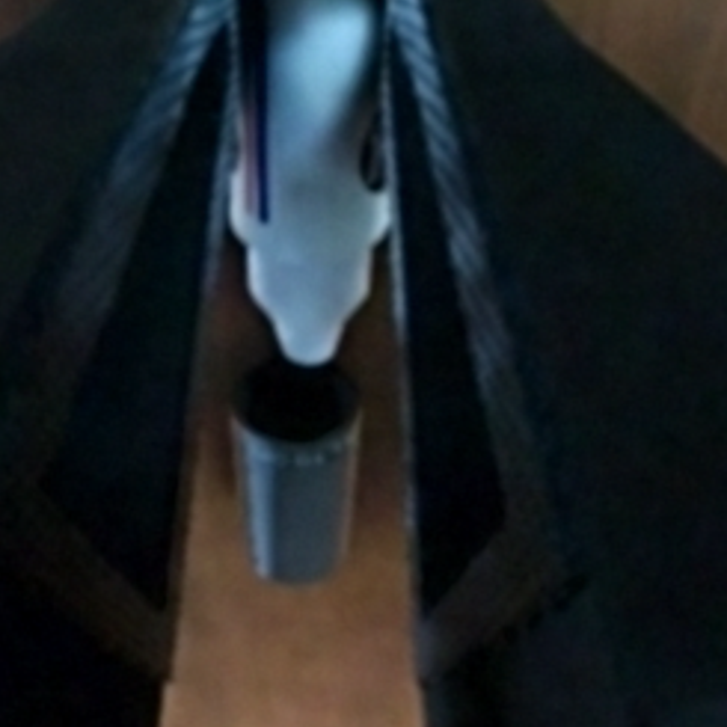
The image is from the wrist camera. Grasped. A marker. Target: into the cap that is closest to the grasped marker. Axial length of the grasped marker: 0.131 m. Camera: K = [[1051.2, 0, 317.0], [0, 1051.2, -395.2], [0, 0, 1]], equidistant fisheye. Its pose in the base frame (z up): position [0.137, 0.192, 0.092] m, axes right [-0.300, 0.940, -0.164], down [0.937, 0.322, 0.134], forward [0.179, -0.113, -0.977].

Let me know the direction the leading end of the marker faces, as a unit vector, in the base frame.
[0.95, 0.30, 0.01]

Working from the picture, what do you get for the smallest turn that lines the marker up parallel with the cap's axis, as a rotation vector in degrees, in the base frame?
[0, 1, 0]

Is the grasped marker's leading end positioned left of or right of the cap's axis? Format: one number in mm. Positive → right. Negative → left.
1.5

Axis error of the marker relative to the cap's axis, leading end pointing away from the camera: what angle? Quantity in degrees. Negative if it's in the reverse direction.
-1

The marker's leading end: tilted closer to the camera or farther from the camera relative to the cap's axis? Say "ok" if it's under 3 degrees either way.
ok

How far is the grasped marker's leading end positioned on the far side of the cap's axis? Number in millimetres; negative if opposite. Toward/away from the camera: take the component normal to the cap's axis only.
-0.5

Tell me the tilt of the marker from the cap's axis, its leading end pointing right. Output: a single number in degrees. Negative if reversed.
0

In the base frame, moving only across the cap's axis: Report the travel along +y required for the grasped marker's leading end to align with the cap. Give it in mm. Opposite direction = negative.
-1.5

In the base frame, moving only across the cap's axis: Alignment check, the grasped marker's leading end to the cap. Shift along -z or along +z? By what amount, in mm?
0.2 mm -z

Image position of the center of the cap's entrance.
x=295, y=397

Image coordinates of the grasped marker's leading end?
x=308, y=381

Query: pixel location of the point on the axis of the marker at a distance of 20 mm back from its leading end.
x=309, y=266

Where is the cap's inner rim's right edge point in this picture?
x=352, y=397

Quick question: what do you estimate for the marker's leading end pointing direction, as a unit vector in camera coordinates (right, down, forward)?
[-0.01, 0.99, 0.13]

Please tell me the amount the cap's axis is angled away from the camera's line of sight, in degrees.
39

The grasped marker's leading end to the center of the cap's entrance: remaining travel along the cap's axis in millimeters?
4.0 mm

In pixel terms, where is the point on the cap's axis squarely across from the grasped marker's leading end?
x=295, y=378

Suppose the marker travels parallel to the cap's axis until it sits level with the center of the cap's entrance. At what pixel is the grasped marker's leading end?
x=308, y=400

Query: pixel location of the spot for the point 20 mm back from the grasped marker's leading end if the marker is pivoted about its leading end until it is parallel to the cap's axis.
x=309, y=267
